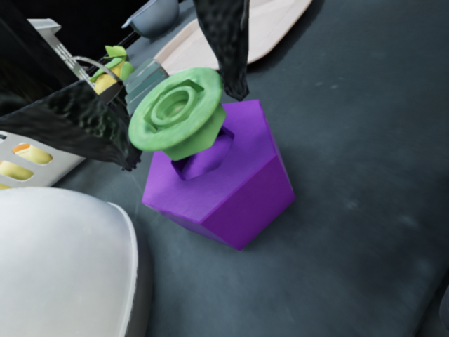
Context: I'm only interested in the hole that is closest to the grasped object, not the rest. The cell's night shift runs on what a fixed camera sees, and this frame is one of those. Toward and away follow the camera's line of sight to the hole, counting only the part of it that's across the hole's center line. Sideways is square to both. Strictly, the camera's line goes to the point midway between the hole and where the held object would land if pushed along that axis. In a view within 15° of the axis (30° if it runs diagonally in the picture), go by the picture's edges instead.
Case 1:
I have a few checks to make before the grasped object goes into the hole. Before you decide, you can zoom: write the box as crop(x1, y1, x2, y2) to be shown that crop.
crop(130, 60, 280, 210)
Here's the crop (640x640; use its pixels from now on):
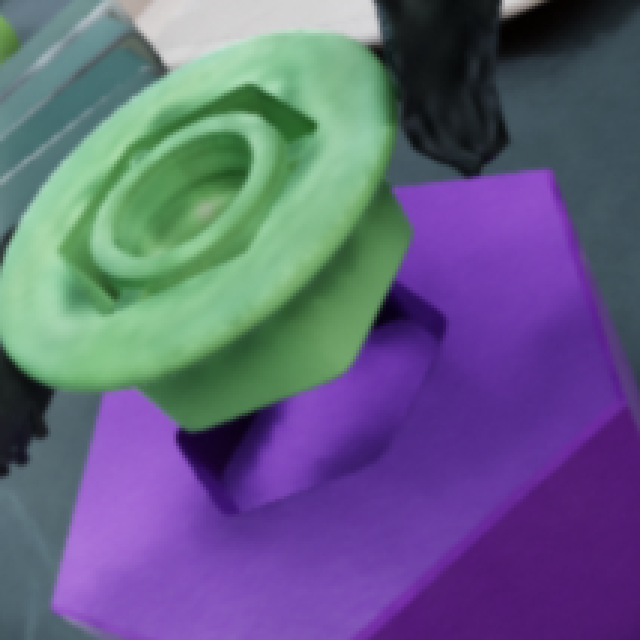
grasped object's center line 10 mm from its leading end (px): (199, 214)
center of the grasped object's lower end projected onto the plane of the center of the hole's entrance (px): (331, 376)
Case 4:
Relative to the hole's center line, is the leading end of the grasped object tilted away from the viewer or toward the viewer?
away
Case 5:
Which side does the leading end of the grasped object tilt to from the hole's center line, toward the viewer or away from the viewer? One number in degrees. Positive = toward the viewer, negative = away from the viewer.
-6
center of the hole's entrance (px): (303, 381)
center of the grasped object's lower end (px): (269, 299)
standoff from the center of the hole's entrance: 10.3 mm
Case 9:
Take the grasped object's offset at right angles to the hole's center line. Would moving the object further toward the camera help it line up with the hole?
No
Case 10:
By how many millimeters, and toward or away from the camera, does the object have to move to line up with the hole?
2.1 mm away from the camera.
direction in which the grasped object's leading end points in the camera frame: [0.41, 0.49, 0.77]
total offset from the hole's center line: 3.1 mm
